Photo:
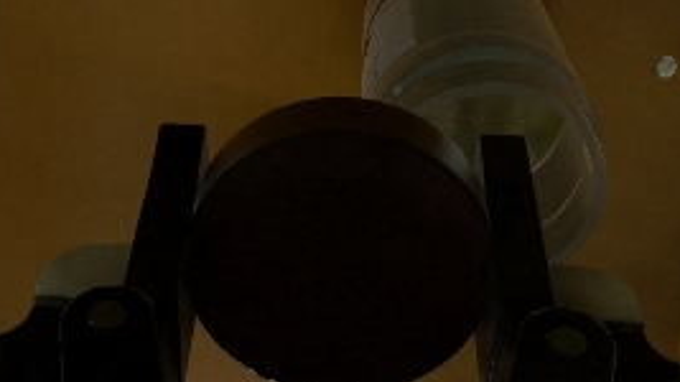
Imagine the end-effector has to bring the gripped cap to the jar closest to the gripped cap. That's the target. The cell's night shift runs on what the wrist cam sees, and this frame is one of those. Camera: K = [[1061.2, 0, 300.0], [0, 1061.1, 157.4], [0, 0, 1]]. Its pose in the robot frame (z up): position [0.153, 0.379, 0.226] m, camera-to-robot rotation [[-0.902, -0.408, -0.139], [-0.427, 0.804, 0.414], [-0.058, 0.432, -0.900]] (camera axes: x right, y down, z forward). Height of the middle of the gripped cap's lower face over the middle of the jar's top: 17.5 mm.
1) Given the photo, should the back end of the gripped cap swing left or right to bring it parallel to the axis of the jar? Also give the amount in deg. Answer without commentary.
Left, 0.8 deg

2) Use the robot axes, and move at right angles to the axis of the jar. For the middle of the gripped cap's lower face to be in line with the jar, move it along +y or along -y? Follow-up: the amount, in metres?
-y, 0.0088 m

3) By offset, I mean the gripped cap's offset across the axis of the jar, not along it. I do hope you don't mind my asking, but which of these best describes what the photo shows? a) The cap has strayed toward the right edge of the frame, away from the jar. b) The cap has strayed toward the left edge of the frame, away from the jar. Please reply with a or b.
b

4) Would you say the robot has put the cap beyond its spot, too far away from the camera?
No

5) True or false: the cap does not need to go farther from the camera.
False

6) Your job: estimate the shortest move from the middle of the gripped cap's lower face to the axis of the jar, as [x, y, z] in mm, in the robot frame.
[-22.5, -8.8, 0.0]

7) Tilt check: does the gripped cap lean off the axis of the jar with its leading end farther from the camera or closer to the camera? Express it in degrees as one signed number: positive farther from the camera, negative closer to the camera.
-0.9

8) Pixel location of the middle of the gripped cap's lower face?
(339, 230)

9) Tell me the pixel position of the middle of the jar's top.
(488, 190)

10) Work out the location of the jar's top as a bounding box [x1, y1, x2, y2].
[371, 82, 606, 289]

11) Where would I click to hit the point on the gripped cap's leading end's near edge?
(322, 95)

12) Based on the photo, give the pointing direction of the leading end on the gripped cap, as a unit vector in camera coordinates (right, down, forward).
[0.04, -0.45, 0.89]

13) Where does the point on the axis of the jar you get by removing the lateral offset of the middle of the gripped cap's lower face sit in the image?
(500, 244)

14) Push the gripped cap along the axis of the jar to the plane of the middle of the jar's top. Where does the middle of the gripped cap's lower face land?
(342, 178)
